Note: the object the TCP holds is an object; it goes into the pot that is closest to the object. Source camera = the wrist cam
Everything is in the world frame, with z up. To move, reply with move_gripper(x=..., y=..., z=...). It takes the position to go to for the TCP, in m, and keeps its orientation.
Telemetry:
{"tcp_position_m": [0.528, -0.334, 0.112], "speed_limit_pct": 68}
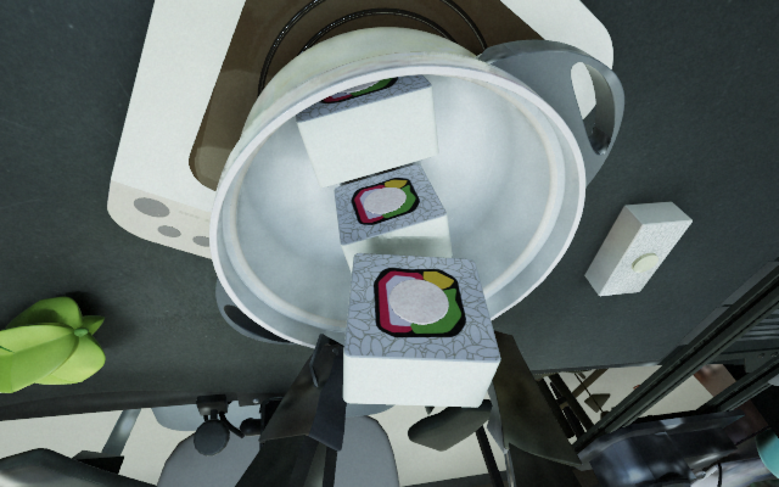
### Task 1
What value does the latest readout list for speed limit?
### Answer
68%

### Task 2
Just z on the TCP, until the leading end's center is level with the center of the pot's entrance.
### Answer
move_gripper(x=0.528, y=-0.334, z=0.107)
